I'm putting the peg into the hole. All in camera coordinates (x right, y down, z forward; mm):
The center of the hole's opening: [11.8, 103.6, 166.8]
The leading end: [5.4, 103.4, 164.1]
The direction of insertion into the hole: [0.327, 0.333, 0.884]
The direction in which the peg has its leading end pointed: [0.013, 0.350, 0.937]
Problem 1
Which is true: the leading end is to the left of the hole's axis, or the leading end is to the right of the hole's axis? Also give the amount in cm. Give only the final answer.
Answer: 0.52 cm left

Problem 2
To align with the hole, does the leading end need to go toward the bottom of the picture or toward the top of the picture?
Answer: up

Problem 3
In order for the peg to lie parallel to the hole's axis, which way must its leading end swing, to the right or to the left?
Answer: right
